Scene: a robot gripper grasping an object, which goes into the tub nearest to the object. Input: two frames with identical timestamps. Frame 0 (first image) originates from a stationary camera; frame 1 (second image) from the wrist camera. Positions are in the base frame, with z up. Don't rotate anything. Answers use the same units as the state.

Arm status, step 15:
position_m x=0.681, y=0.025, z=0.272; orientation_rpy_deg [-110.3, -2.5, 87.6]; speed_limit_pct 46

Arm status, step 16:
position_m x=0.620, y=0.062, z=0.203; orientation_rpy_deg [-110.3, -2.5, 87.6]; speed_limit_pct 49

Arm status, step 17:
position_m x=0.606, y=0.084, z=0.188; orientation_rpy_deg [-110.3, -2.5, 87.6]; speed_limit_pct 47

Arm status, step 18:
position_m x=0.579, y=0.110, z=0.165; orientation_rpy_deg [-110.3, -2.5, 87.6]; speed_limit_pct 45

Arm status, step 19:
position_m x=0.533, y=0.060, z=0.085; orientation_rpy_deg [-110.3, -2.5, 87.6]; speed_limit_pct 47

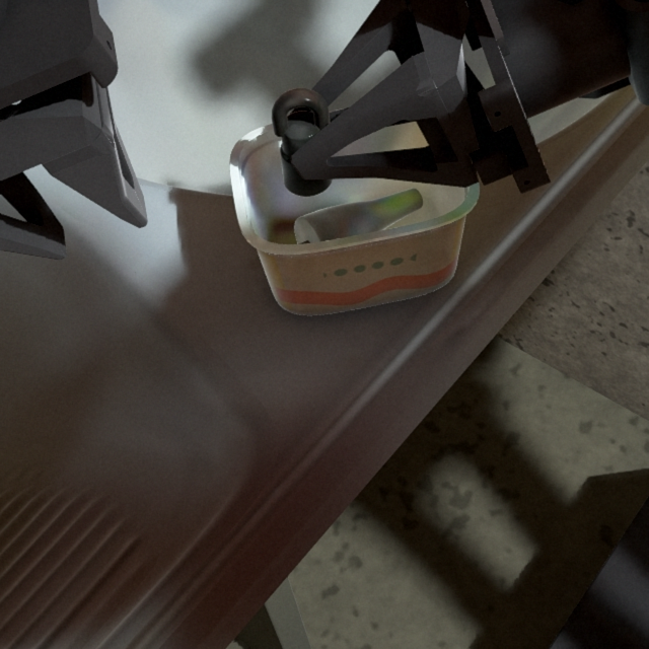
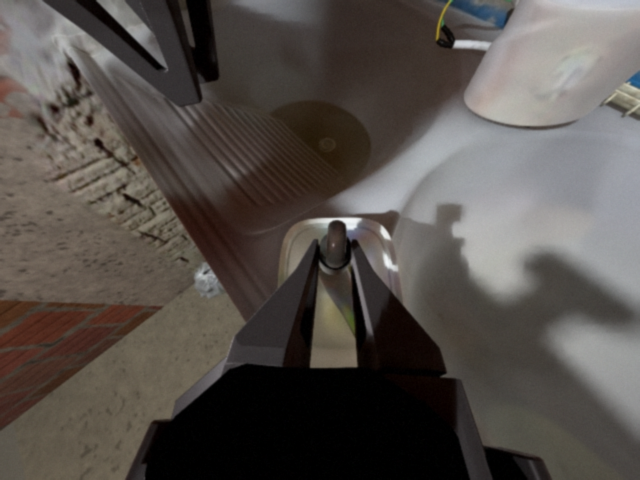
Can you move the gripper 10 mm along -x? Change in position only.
x=-0.010, y=0.000, z=0.000
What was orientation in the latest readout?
[-110.3, -2.5, 87.6]
